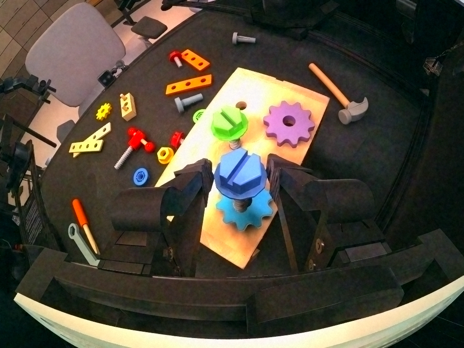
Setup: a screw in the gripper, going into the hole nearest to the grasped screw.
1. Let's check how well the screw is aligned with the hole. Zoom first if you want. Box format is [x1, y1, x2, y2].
[180, 160, 280, 260]
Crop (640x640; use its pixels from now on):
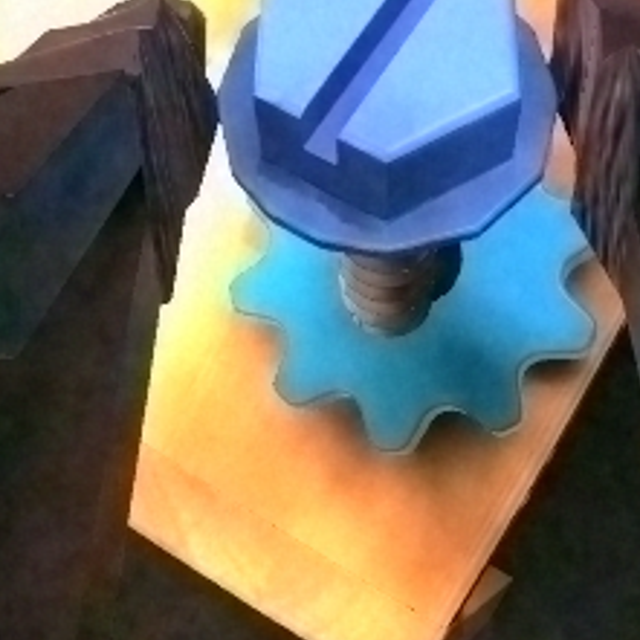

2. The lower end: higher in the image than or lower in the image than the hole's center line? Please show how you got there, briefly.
Lower end at x=390, y=301, hole at x=415, y=259
Gap along the axis ≈ 11.3 mm
Pushed straight in, it lands at x=402, y=313
Its miss has a component of 54.3 px down in the image
Scale that way ≈ 7.06 px/mm
Offset = 54.3 / 7.06 = 7.7 mm
Answer: lower

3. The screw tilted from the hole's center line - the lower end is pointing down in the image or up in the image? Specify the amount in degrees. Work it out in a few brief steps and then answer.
Lower end at x=390, y=301
50 mm back along its center line: x=392, y=89
If it were straight, that would be at x=306, y=219
The difference has a component of 132.8 px up in the image
At about 10.12 px/mm, that's 132.8 / 10.12 = 13.1 mm
Its tail end leans asin(13.1 / 50) = 15° that way, so its lower end points down in the image
Answer: down, 15°

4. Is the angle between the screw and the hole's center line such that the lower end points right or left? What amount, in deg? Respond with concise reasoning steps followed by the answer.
Lower end at x=390, y=301
50 mm back along its center line: x=392, y=89
If it were straight, that would be at x=306, y=219
The difference has a component of 82.7 px right
At about 10.35 px/mm, that's 82.7 / 10.35 = 8.0 mm
Its tail end leans asin(8.0 / 50) = 9° that way, so its lower end points left
Answer: left, 9°

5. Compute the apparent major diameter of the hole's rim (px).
95 px

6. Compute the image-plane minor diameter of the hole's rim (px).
91 px

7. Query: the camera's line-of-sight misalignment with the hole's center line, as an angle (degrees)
13°

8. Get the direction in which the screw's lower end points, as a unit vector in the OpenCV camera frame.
[0.03, 0.55, 0.83]
